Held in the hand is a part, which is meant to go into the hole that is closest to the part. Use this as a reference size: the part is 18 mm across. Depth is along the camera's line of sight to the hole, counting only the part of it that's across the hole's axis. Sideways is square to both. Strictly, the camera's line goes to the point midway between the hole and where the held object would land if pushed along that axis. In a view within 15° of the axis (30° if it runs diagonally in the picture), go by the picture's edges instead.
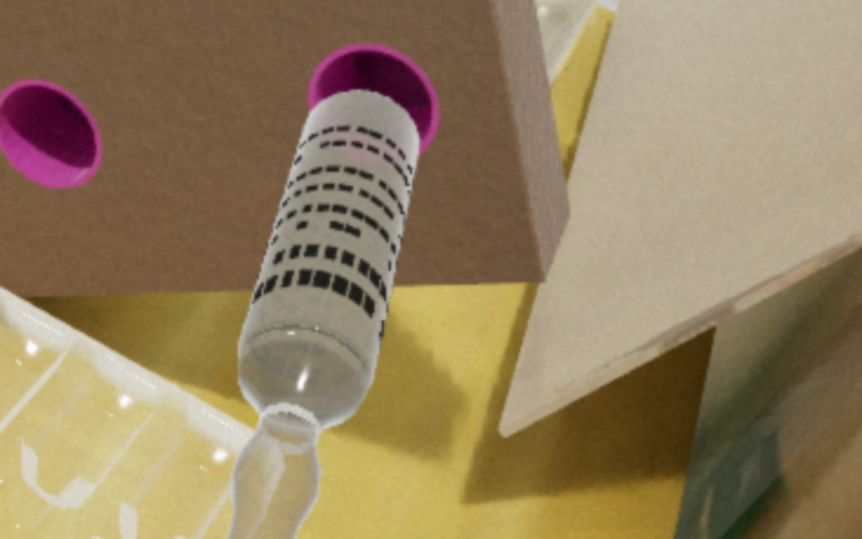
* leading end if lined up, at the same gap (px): [363, 120]
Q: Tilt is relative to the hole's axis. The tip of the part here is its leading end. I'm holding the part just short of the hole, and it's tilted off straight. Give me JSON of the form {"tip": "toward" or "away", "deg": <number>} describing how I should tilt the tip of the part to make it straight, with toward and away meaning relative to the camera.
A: {"tip": "away", "deg": 3}
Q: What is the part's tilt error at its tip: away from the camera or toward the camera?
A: The tip is off by 3° toward the camera.
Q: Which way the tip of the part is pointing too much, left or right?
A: It points too much to the left.
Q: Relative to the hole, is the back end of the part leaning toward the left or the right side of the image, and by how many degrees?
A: Toward the right side, 12 degrees
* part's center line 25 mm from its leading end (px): [336, 238]
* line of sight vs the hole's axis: 31°
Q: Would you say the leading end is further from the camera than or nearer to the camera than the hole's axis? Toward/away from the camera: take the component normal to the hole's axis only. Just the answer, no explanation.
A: further
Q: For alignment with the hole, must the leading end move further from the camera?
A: no
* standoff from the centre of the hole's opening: 4.7 mm
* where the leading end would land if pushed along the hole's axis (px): [371, 120]
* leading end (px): [362, 133]
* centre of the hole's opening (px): [372, 107]
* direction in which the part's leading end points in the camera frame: [0.21, -0.66, 0.72]
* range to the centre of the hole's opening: 22.4 cm
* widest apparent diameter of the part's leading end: 117 px
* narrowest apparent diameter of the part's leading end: 93 px
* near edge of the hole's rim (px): [402, 61]
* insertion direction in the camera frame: [0.37, -0.52, 0.77]
